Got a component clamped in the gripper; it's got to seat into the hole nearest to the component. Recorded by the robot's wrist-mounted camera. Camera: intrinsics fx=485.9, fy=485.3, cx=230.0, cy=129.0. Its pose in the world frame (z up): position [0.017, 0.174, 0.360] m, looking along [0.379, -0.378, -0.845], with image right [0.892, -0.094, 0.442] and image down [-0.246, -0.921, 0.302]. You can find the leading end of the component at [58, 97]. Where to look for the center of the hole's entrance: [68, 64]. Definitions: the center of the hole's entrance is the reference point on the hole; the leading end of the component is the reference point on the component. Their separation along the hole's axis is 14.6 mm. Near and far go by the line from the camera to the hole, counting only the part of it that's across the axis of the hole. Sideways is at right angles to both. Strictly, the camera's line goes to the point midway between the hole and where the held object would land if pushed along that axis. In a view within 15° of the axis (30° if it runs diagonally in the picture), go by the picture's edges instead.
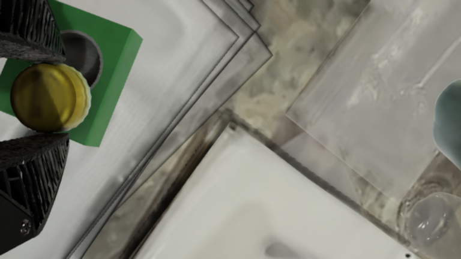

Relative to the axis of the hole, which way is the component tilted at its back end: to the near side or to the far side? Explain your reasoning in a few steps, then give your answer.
Leading end at [58, 97]
10 mm back along its center line: [47, 98]
If it were straight, that would be at [47, 94]
The difference has a component of 1.5 px to the near side
At about 2.43 px/mm, that's 1.5 / 2.43 = 0.6 mm
Its back end leans asin(0.6 / 10) = 3° that way, so its leading end points to the far side
Answer: Near side
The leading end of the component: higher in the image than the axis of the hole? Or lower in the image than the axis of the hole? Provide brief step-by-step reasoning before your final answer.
Leading end at [58, 97], hole at [68, 64]
Gap along the axis ≈ 14.6 mm
Pushed straight in, it lands at [72, 102]
Its miss has a component of 33.7 px toward the bottom of the picture
Scale that way ≈ 2.25 px/mm
Offset = 33.7 / 2.25 = 15.0 mm
Answer: Lower
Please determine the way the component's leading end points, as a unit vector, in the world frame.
[0.47, -0.32, -0.83]
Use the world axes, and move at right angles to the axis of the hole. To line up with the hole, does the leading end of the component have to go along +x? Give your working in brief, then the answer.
Move toward the bottom of the picture ≈ -15.0 mm, along [-0.59, -0.80, 0.14]
Move to the far side ≈ 8.8 mm, along [-0.69, 0.39, -0.61]
x: -15.0 × -0.59 + 8.8 × -0.69 = 2.8 mm
Answer: Yes
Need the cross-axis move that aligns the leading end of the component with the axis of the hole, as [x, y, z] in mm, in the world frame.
[2.8, 15.4, -7.5]
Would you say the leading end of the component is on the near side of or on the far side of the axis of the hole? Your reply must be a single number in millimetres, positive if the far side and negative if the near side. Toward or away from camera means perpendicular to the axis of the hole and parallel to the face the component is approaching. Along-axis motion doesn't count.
-8.8
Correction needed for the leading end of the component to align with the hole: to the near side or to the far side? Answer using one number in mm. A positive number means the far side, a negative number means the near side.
8.8
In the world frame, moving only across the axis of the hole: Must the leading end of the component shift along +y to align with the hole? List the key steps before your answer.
Move toward the bottom of the picture ≈ -15.0 mm, along [-0.59, -0.80, 0.14]
Move to the far side ≈ 8.8 mm, along [-0.69, 0.39, -0.61]
y: -15.0 × -0.8 + 8.8 × 0.39 = 15.4 mm
Answer: Yes
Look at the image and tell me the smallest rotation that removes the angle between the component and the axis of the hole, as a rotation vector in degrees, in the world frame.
[-7, 0, -4]
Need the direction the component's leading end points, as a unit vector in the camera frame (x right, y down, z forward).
[0.08, -0.07, 0.99]
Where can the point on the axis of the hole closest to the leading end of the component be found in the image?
[54, 56]
